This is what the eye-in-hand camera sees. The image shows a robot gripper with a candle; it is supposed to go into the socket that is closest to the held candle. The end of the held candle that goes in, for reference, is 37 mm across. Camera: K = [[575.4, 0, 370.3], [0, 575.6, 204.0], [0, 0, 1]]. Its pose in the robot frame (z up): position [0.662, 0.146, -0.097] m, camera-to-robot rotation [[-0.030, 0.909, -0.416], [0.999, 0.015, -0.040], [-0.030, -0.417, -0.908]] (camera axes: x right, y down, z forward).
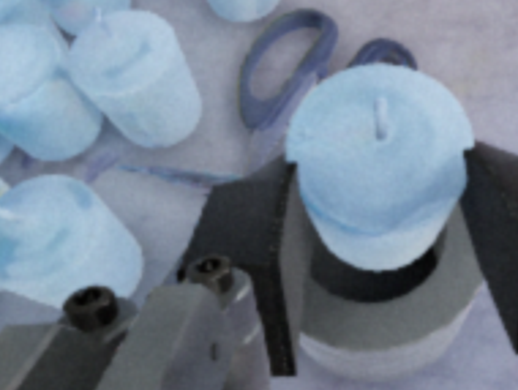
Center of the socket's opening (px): (370, 228)
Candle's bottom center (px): (378, 211)
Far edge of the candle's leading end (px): (374, 154)
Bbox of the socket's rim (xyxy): [294, 161, 447, 303]
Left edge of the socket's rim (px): (293, 233)
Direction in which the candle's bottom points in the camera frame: [0.01, 0.35, 0.94]
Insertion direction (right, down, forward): [0.03, 0.42, 0.91]
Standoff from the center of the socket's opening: 3.6 mm
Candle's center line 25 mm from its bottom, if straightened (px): (376, 166)
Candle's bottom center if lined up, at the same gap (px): (369, 223)
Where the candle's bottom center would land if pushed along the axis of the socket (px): (378, 216)
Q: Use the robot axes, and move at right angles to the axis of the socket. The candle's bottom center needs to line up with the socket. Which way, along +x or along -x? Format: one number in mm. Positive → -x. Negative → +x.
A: -3.5
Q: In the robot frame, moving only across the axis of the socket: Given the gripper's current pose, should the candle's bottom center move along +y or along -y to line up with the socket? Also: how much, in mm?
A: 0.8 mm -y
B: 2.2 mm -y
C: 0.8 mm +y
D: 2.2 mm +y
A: B
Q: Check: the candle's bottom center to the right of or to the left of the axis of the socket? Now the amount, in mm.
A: Right, 2.5 mm
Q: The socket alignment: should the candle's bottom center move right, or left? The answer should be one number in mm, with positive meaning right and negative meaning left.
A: -2.5
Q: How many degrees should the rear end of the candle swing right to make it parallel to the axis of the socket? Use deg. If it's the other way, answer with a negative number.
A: -1
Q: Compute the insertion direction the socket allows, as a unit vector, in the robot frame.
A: [0.00, 0.00, -1.00]
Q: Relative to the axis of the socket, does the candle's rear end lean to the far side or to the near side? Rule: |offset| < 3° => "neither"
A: Near side
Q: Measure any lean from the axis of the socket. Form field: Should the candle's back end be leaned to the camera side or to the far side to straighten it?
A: The back end should be leaned 4° to the far side.
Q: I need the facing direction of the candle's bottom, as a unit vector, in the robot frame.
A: [-0.08, -0.03, -1.00]
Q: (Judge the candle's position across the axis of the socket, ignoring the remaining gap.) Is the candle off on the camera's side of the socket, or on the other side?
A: the other side
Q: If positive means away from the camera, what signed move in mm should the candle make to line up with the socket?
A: -3.3 mm
